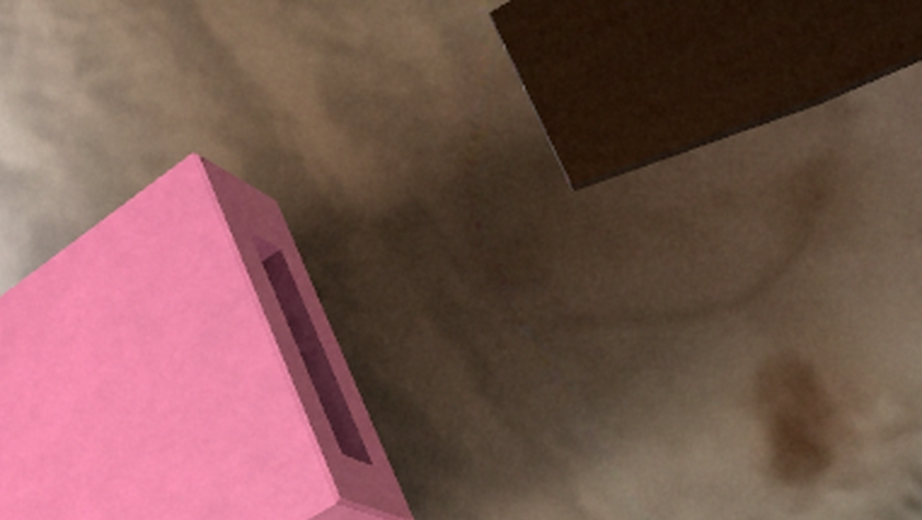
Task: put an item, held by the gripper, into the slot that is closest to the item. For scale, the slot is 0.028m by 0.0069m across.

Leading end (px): [529, 100]
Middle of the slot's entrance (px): [310, 346]
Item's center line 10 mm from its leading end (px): [642, 49]
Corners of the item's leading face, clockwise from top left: [488, 11], [571, 185], [573, 193], [490, 20]
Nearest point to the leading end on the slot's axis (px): [595, 164]
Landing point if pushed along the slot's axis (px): [229, 303]
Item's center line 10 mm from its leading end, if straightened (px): [634, 29]
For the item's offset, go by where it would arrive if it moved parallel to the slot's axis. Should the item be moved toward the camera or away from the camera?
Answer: away from the camera
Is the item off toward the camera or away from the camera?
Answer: toward the camera
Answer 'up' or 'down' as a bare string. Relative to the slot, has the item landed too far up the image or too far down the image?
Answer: up
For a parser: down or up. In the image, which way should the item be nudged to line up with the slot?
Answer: down
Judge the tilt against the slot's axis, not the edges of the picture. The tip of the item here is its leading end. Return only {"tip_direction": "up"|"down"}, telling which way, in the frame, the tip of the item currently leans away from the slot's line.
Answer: {"tip_direction": "up"}
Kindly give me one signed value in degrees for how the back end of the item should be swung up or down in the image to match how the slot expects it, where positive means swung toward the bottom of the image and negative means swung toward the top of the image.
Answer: -10°
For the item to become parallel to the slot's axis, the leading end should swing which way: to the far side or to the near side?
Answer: Far side
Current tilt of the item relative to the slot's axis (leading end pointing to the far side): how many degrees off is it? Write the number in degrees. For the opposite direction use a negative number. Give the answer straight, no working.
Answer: -14
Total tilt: 17 degrees
